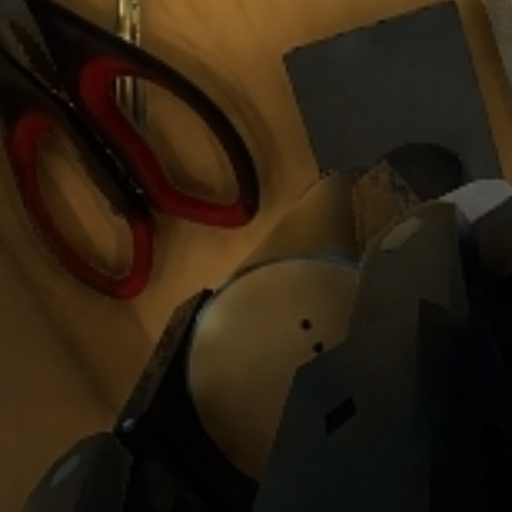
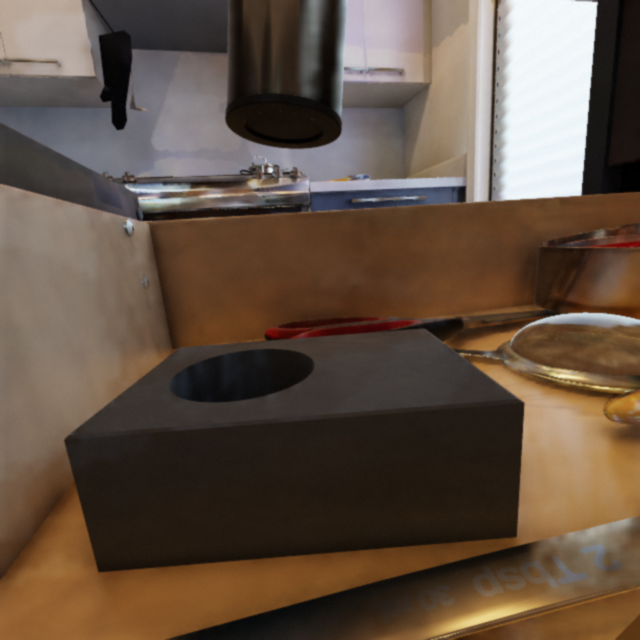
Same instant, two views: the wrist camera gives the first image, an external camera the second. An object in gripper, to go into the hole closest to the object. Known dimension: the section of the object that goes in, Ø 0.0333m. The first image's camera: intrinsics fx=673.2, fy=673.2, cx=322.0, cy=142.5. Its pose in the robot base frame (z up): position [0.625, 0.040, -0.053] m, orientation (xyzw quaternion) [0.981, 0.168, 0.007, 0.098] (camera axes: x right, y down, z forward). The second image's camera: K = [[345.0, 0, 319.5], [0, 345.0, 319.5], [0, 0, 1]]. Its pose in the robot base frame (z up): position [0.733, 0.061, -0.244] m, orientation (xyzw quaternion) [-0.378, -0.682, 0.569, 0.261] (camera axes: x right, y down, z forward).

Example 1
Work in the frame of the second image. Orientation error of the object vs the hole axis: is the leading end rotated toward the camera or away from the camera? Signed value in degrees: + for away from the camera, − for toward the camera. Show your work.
Leading end at (284, 129)
30 mm back along its center line: (288, 13)
If it were straight, that would be at (273, 8)
The difference has a component of 3.3 px away from the camera
At about 2.42 px/mm, that's 3.3 / 2.42 = 1.4 mm
Its tail end leans asin(1.4 / 30) = 3° that way, so its leading end points toward the camera
Answer: -3

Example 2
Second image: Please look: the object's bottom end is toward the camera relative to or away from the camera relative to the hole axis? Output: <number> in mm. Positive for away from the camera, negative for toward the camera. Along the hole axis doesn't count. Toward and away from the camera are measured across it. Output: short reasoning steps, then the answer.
The second image: leading end at (284, 129), hole at (244, 370)
The first image: leading end at (357, 234), hole at (419, 197)
Let g be the gap along the axis, d the offset away from the second image's camera, and s the offset to the right in the second image
s ≈ 18.3 mm
In the second image it looks 67.1 mm out along the axis: 0.94 g + 0.33 d - 0.03 s = 67.1
In the first image it looks -17.4 mm across the axis (right is positive): -1.0 d = -17.4
Solving: g = 65.9 mm, d = 17.4 mm
Answer: 17.4

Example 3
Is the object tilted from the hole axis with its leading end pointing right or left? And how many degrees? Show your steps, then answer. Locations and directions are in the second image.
Leading end at (284, 129)
30 mm back along its center line: (288, 13)
If it were straight, that would be at (273, 8)
The difference has a component of 14.5 px right
At about 3.64 px/mm, that's 14.5 / 3.64 = 4.0 mm
Its tail end leans asin(4.0 / 30) = 8° that way, so its leading end points left
Answer: 8 deg left
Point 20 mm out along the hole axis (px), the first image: (427, 215)
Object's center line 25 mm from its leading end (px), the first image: (350, 261)
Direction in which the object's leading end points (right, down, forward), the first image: [0.12, -0.09, 0.99]
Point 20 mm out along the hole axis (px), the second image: (235, 299)
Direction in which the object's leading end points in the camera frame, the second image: [-0.05, 0.99, 0.15]
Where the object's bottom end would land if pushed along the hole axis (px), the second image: (303, 345)
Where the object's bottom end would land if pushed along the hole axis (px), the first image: (351, 170)

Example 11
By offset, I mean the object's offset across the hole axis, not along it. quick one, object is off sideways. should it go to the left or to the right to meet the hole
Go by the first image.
to the right

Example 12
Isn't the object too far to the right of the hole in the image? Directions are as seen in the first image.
No

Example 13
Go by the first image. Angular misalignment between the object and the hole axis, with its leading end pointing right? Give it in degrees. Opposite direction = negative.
4
